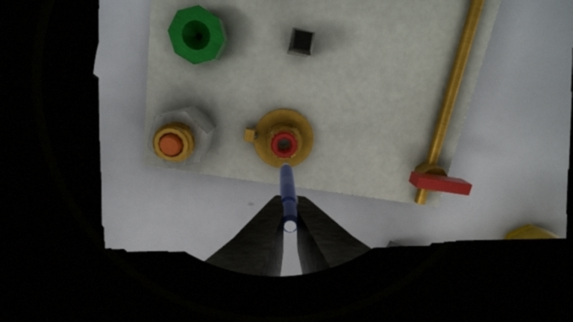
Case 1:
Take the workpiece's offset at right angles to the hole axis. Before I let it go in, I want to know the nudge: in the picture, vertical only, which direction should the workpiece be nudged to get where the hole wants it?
Up
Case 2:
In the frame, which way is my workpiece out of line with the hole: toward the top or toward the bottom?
bottom
